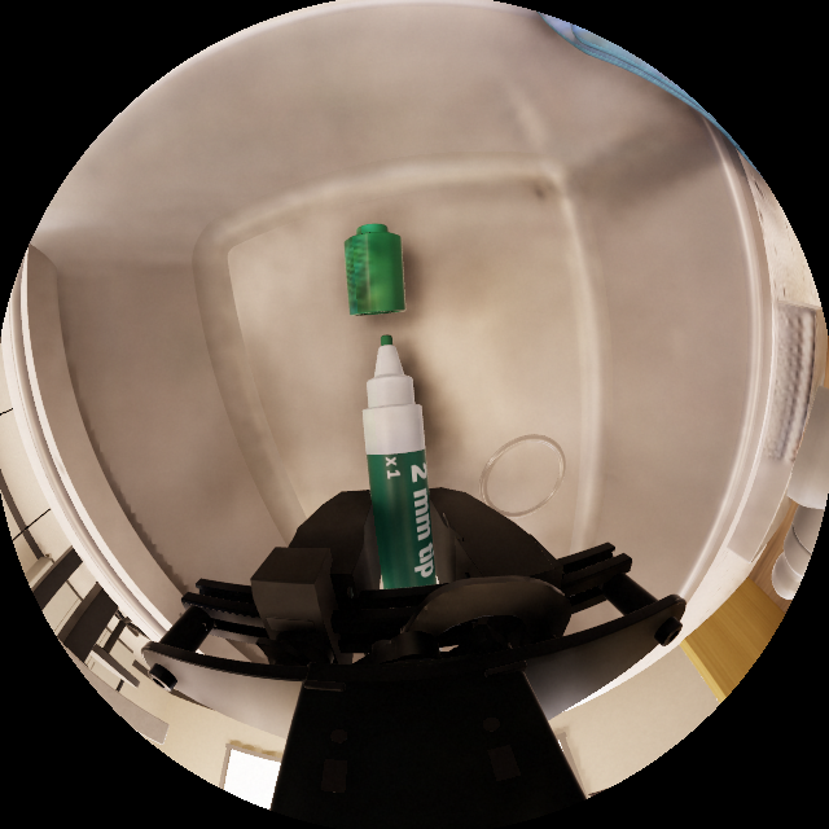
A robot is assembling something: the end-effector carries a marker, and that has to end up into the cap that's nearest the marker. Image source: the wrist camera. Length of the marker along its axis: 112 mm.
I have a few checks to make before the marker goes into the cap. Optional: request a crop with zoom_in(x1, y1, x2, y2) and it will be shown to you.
zoom_in(290, 290, 450, 450)
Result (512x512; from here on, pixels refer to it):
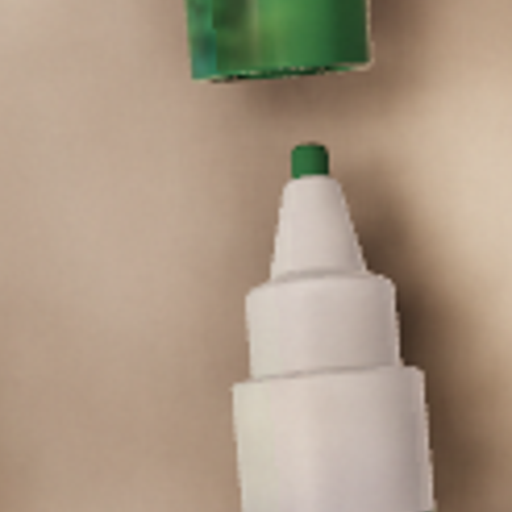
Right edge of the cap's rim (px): [357, 68]
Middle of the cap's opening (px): [282, 74]
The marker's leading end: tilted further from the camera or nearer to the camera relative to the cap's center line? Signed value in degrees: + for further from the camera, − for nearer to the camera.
+19.3
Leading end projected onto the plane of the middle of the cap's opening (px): [302, 72]
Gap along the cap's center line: 7.1 mm
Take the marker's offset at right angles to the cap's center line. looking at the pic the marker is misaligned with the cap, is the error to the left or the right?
to the right
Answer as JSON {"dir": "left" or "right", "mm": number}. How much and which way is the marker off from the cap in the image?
{"dir": "right", "mm": 1.9}
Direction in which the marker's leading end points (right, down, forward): [-0.09, -1.00, 0.03]
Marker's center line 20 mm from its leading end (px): [325, 357]
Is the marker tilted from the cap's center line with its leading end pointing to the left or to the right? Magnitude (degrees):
0.7° right
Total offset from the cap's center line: 1.9 mm
